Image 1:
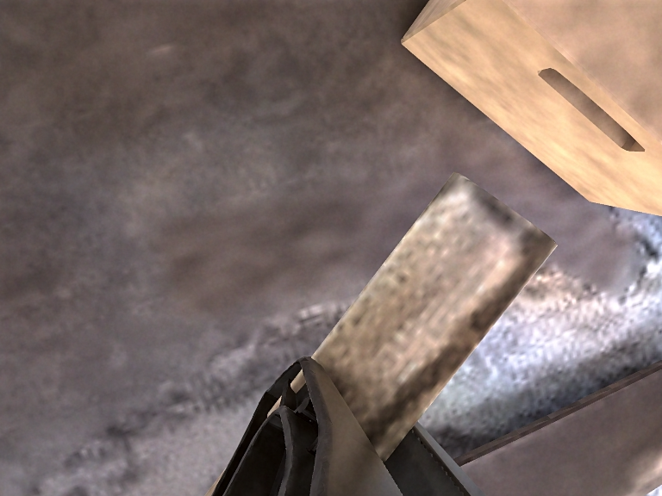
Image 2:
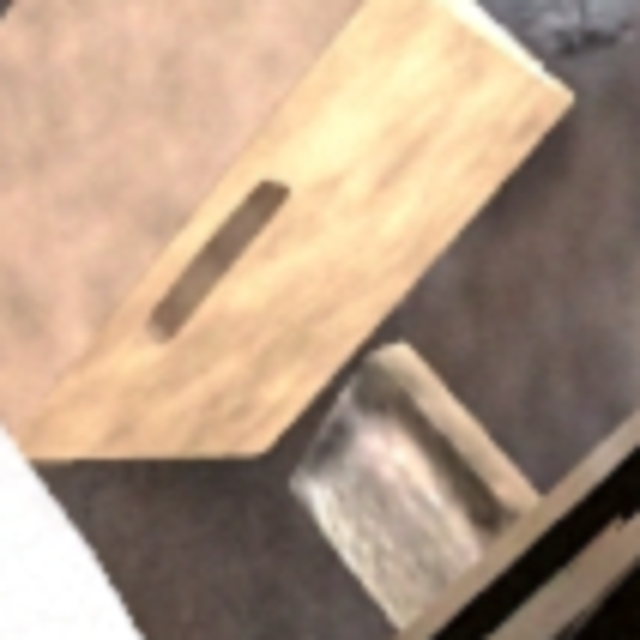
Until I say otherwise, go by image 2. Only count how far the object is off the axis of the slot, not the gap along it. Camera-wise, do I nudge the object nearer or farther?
nearer

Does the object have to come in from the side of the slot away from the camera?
Yes

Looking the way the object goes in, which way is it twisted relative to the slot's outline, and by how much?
Counterclockwise, 23°
